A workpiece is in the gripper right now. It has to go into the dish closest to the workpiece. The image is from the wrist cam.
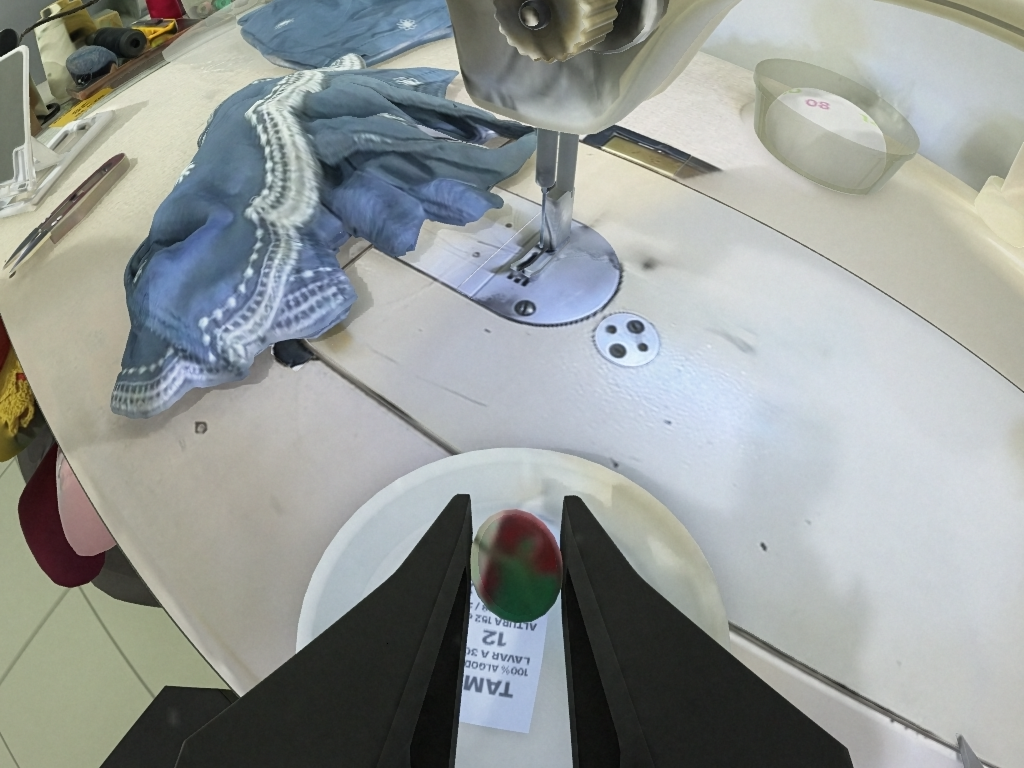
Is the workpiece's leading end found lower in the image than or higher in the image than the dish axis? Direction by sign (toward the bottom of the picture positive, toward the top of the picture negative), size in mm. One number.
-16
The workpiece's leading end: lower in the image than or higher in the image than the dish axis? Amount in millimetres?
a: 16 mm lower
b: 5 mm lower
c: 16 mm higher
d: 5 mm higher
c
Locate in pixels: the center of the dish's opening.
(514, 649)
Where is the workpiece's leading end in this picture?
(515, 568)
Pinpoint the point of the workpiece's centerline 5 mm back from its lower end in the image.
(515, 565)
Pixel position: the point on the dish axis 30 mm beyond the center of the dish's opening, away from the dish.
(515, 639)
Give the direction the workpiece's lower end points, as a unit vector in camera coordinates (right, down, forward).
[0.01, 0.43, 0.90]
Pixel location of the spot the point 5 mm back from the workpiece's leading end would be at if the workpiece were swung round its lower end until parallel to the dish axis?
(515, 562)
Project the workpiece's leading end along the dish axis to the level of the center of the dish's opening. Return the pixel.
(514, 585)
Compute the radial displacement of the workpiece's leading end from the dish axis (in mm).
16
